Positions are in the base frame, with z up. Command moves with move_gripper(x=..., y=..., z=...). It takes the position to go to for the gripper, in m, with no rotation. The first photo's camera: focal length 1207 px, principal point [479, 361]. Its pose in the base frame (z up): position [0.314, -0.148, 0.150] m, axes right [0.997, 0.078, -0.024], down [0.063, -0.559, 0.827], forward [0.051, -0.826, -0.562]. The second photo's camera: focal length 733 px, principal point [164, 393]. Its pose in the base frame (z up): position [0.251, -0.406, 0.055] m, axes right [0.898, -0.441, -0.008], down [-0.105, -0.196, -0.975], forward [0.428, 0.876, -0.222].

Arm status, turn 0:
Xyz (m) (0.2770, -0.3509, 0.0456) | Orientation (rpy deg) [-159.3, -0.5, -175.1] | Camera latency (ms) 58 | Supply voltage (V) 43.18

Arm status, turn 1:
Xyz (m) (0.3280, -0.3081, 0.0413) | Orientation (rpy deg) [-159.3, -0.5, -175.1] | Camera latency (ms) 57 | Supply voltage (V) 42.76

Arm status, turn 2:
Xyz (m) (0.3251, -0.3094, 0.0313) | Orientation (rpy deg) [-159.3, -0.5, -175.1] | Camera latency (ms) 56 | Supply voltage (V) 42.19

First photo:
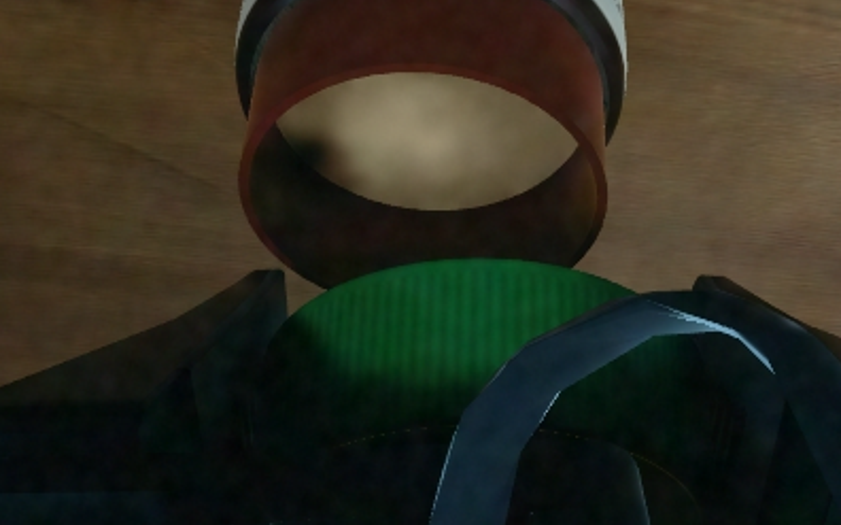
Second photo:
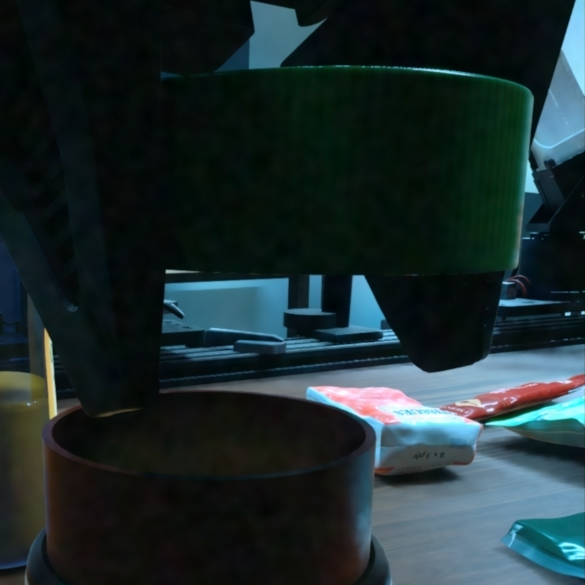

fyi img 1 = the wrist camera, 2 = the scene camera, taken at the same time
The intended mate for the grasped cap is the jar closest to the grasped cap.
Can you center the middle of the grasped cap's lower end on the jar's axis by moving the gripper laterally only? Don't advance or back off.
move_gripper(x=0.3140, y=-0.2999, z=0.0313)

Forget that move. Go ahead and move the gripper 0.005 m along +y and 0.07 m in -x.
move_gripper(x=0.2551, y=-0.3044, z=0.0313)

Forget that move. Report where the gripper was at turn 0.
(0.2770, -0.3509, 0.0456)

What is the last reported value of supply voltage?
42.19 V
